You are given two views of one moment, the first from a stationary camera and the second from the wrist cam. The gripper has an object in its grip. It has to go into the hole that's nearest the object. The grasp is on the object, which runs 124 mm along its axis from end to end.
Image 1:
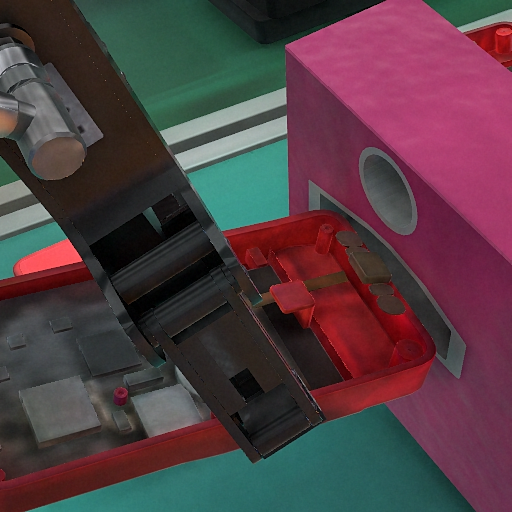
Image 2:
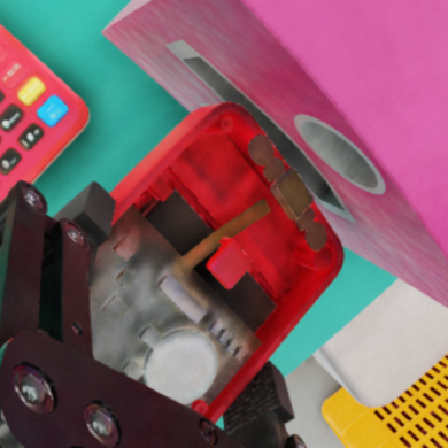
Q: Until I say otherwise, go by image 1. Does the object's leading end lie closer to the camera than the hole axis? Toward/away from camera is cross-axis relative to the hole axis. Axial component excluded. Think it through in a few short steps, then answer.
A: Image 1: leading end at (385, 287), hole at (381, 267)
Image 2: leading end at (290, 179), hole at (273, 137)
Let g be the gap along the axis, d the offset away from image 1's camera, and s the offset downward in image 1
s ≈ 5.5 mm
In image 1 it looks 1.7 mm out along the axis: 0.91 g + 0.41 d = 1.7
In image 2 it looks 11.1 mm across the axis (right is positive): -0.83 d + 0.56 s = 11.1
Solving: g = 6.2 mm, d = -9.7 mm
So: Yes

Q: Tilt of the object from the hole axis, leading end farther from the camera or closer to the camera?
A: Farther

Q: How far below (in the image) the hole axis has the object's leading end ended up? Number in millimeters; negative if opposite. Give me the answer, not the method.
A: 5.5

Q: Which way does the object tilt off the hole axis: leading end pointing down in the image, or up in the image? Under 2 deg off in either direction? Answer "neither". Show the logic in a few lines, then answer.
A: Leading end at (385, 287)
50 mm back along its center line: (224, 328)
If it were straight, that would be at (234, 369)
The difference has a component of 41.1 px up in the image
At about 3.77 px/mm, that's 41.1 / 3.77 = 10.9 mm
Its rear end leans asin(10.9 / 50) = 13° that way, so its leading end points down in the image
So: Down
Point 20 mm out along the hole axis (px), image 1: (325, 297)
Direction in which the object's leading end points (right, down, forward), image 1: [0.90, -0.21, 0.39]
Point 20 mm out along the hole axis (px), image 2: (226, 190)
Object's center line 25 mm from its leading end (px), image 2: (232, 244)
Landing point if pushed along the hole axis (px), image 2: (304, 163)
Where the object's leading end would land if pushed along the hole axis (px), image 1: (402, 277)

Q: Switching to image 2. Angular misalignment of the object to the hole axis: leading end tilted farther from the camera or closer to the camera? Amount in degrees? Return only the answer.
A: 14 deg farther

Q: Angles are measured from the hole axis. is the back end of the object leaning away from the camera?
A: no
